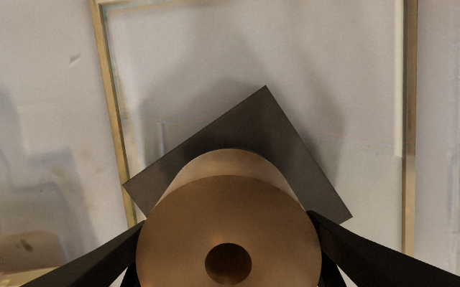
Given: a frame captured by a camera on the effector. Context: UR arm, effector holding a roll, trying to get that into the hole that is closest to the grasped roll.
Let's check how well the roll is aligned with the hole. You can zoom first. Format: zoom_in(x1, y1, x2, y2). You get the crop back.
zoom_in(130, 37, 380, 287)
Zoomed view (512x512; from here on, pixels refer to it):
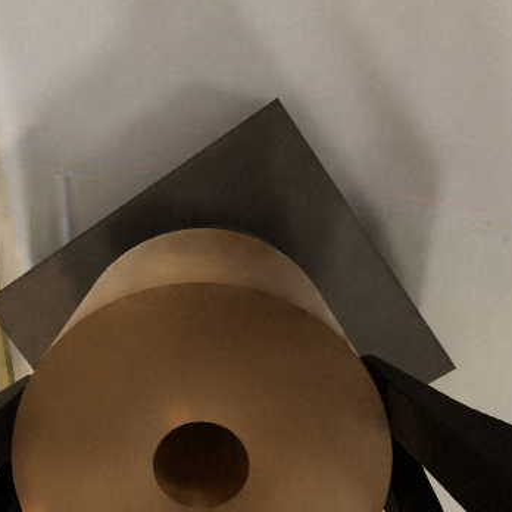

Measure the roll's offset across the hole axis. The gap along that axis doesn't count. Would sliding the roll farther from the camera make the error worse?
No

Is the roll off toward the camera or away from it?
toward

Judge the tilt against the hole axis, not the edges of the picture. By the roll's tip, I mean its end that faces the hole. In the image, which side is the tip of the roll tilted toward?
Left

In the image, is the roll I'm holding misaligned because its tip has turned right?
No
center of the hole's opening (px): (208, 335)
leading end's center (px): (204, 354)
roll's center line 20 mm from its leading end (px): (203, 391)
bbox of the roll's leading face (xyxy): [74, 227, 333, 472]
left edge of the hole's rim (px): (97, 311)
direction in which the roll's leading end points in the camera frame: [0.01, -0.17, 0.98]
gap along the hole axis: 22.6 mm
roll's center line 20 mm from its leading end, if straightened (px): (196, 391)
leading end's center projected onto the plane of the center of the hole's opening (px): (210, 323)
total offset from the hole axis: 3.8 mm
